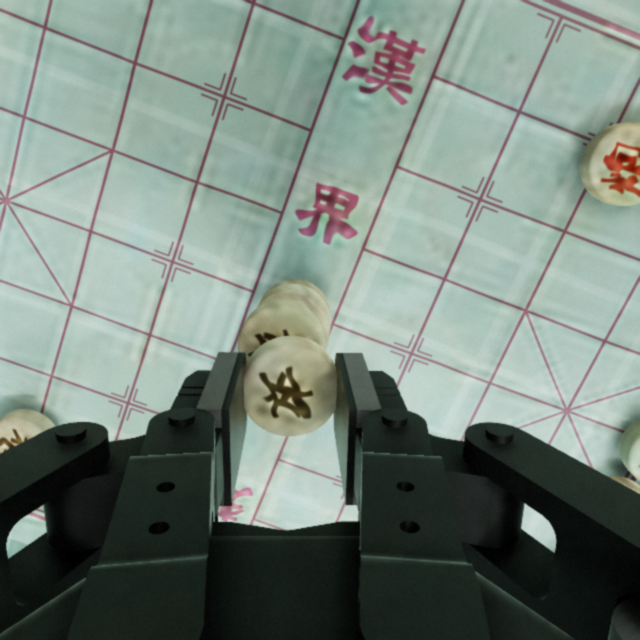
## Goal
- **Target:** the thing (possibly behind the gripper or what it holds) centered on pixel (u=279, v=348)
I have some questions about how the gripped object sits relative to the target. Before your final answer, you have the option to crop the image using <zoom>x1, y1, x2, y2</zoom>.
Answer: <zoom>180, 260, 390, 470</zoom>
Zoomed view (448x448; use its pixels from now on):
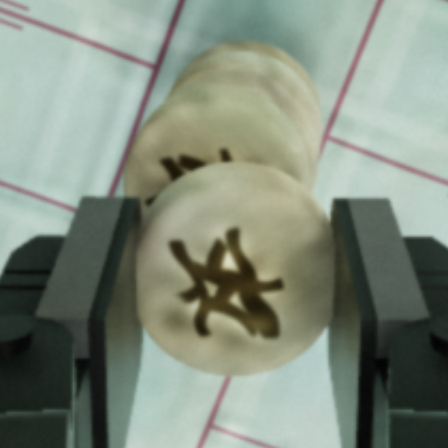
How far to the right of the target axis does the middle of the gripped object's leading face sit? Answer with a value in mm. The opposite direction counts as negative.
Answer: 5.2
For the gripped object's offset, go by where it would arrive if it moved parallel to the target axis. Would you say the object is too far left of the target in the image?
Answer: No
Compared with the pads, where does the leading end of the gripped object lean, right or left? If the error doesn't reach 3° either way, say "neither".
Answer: neither
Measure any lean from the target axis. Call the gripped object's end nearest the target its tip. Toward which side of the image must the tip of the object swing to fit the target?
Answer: Right
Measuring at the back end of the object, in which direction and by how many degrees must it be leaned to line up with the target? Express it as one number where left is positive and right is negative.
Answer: +5°
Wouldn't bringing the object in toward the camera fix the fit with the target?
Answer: Yes
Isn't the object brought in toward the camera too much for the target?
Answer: No
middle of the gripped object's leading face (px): (235, 252)
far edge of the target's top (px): (188, 271)
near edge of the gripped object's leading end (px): (264, 161)
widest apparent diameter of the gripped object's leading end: 200 px
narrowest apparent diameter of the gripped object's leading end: 184 px
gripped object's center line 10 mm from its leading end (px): (235, 286)
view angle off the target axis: 20°
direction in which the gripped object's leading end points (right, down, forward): [-0.04, -0.30, 0.95]
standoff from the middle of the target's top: 13.9 mm
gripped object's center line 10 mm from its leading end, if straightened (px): (227, 284)
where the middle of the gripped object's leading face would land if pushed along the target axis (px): (246, 214)
